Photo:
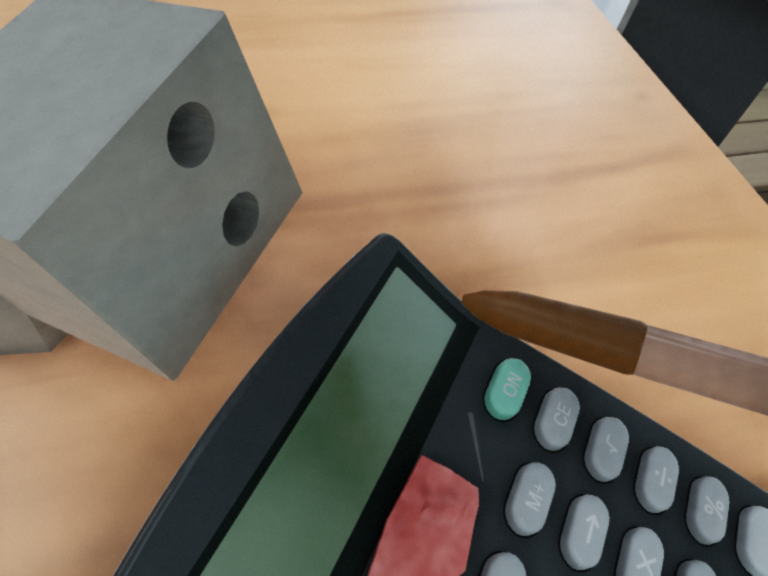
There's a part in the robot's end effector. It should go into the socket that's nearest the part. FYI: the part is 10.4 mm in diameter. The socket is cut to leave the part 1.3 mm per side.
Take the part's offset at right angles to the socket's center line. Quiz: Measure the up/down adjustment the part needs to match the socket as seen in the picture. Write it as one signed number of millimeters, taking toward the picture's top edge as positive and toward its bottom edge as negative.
+2.4 mm
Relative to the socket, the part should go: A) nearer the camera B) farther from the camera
A
